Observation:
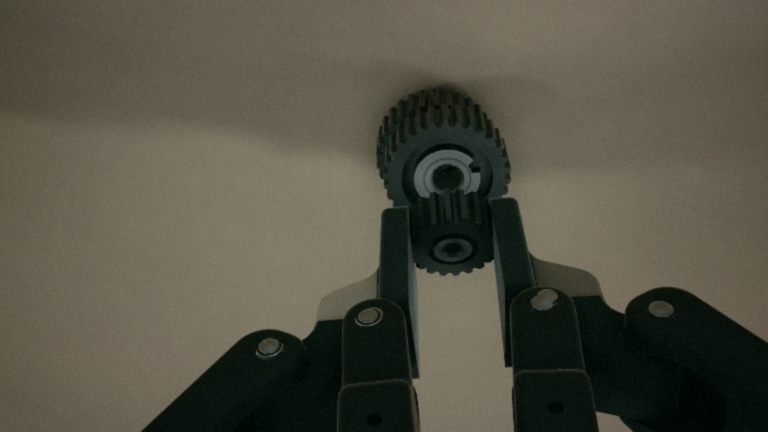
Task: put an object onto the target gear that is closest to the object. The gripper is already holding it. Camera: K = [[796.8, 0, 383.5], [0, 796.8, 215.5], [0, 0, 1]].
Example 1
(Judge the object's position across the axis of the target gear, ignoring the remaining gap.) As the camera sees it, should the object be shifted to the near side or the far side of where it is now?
the near side
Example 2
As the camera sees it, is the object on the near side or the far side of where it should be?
the far side
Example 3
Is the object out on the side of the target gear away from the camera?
Yes
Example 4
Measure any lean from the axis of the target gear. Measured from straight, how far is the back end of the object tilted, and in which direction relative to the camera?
19°, away from the camera
